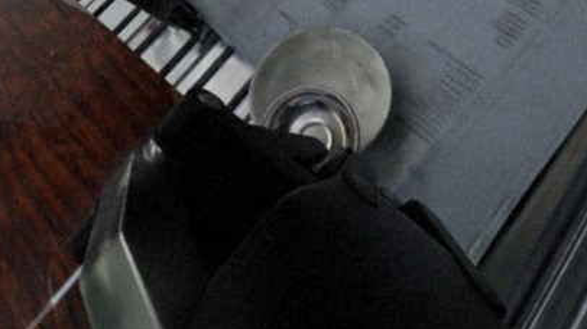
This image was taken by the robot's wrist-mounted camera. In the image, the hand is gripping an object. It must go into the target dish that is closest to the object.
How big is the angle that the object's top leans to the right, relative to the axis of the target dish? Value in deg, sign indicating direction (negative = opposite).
-7

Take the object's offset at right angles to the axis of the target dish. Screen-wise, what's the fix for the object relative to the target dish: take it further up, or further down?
Take it further up on the screen.

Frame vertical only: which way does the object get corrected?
Toward the top

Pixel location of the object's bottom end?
[314, 140]

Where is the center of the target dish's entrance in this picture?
[316, 90]

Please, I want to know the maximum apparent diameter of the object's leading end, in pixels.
76 px

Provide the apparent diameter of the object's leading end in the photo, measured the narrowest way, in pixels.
69 px

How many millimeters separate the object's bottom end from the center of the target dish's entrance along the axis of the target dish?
Unclear at this size: roughly 0 to 14 mm. A closer look would help.

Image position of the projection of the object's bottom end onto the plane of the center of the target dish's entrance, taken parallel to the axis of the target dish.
[316, 141]

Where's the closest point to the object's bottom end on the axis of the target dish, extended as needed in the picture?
[315, 88]
